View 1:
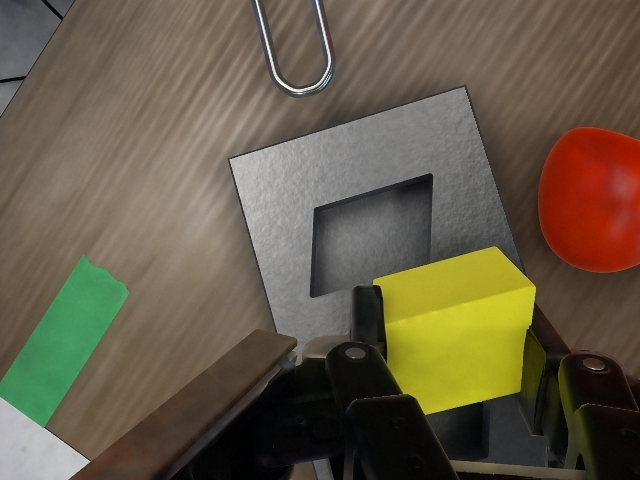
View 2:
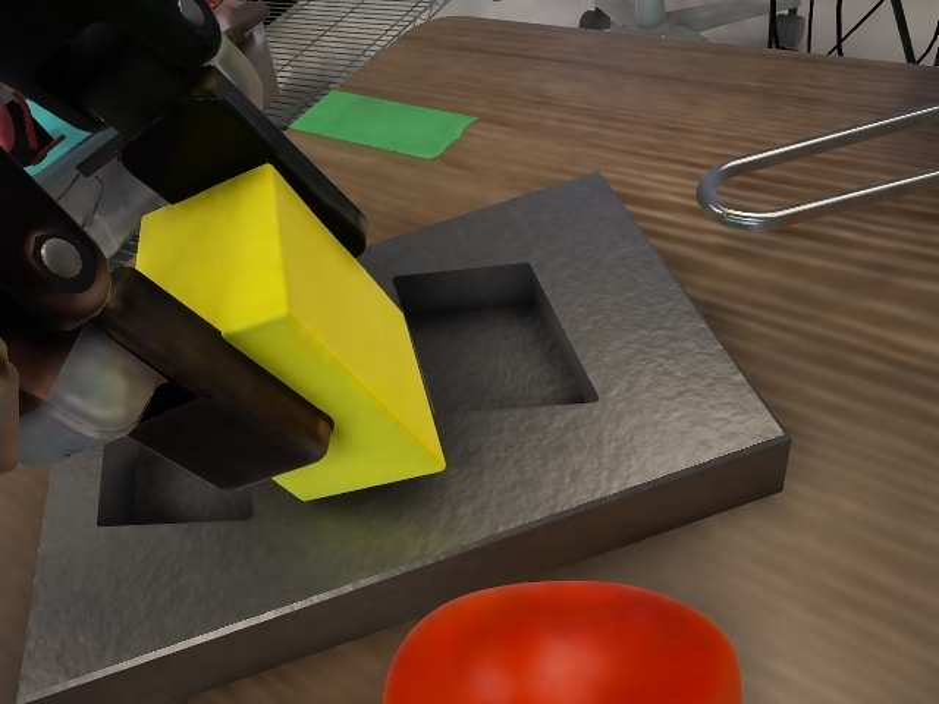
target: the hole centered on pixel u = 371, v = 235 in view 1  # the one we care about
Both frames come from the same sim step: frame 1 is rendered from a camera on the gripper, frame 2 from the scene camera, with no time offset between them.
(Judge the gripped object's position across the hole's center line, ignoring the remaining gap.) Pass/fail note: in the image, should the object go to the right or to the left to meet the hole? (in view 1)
To the left
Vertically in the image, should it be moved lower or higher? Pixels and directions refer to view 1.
Higher
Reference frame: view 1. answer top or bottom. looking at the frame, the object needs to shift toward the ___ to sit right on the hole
top
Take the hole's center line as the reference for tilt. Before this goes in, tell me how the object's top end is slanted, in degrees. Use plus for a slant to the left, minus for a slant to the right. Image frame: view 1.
-2°
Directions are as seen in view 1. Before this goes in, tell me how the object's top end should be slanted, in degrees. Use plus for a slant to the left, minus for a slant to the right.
+2°
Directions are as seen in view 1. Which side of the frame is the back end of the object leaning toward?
Right
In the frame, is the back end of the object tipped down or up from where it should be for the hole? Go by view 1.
down
